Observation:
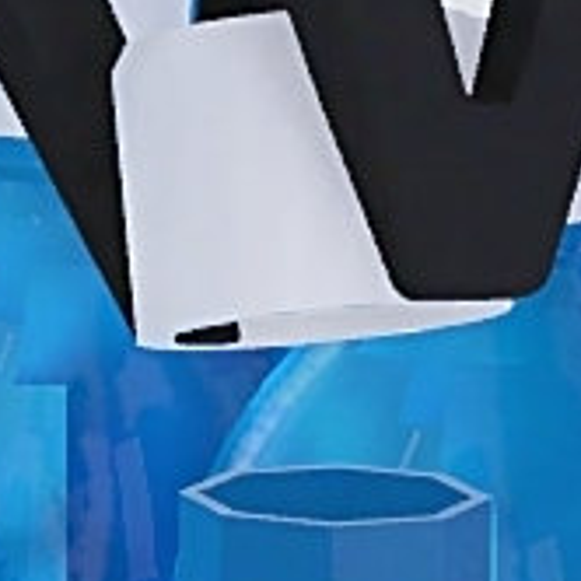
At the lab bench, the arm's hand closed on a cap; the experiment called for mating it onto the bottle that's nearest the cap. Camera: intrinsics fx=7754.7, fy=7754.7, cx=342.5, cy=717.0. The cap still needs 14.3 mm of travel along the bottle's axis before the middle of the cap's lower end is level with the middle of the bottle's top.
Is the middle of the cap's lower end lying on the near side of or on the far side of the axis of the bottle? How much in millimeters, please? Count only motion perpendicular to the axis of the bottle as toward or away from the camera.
near side, 1 mm
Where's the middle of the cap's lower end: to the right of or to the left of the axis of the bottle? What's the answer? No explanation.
left
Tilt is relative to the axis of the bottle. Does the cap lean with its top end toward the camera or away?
away
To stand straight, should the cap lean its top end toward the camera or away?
toward
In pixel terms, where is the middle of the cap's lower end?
(324, 325)
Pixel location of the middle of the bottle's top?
(335, 494)
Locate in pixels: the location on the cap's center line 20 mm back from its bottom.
(301, 81)
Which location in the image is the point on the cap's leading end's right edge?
(513, 307)
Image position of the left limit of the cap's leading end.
(136, 343)
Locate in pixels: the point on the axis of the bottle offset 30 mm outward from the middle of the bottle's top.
(341, 131)
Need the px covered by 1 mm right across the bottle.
12.2
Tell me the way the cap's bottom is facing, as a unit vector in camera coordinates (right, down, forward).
[0.10, 0.99, -0.04]
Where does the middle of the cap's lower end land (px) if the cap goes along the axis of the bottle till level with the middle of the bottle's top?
(322, 497)
